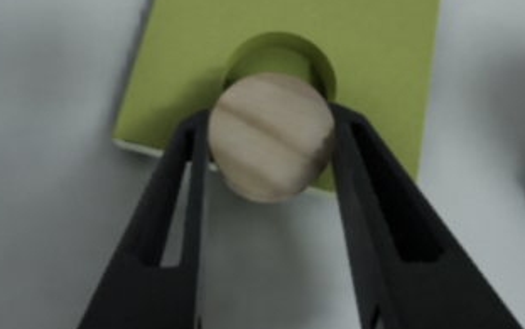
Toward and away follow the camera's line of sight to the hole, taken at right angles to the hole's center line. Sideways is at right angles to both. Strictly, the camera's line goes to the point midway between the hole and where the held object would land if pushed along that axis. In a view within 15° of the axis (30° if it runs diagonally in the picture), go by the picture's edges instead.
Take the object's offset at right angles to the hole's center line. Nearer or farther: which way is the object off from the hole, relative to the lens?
Nearer
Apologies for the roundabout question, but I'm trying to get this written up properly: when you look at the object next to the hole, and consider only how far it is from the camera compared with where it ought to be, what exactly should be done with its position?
Move it farther from the camera
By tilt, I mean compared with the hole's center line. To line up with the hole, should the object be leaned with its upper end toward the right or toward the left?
Its upper end should be leaned toward the right.
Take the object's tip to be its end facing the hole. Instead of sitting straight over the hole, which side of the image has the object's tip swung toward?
Right
